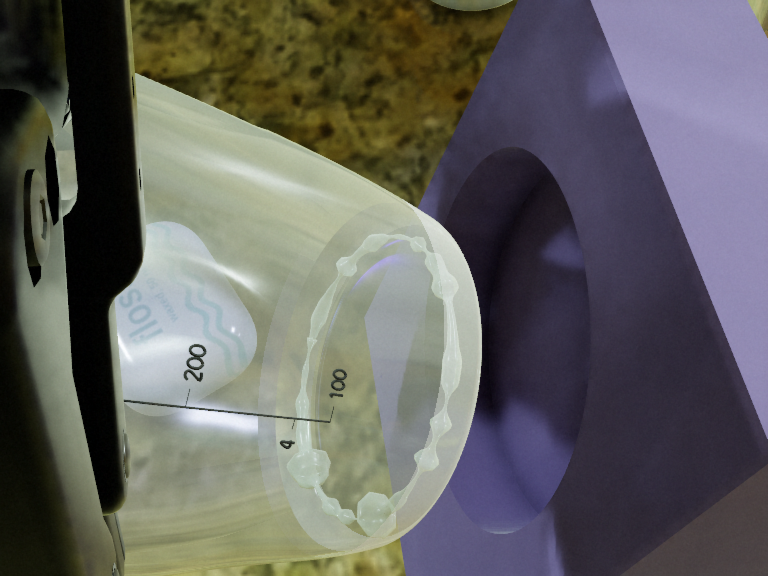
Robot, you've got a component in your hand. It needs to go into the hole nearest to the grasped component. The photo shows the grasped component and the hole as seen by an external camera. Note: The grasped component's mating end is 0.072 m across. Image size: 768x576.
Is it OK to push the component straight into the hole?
No. Swing the component's rear end 8° down in the image and 13° away from the camera, pivoting on its leading end. Move the component 0.8 cm up in the image and 1.4 cm toward the camera. Then push it straight in.
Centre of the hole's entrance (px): (492, 339)
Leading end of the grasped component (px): (388, 379)
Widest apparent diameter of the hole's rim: 387 px
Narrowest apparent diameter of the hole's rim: 165 px
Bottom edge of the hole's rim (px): (488, 533)
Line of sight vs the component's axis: 58°
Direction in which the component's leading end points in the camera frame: [0.84, 0.20, 0.50]
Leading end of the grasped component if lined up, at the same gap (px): (414, 336)
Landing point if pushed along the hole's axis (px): (462, 380)
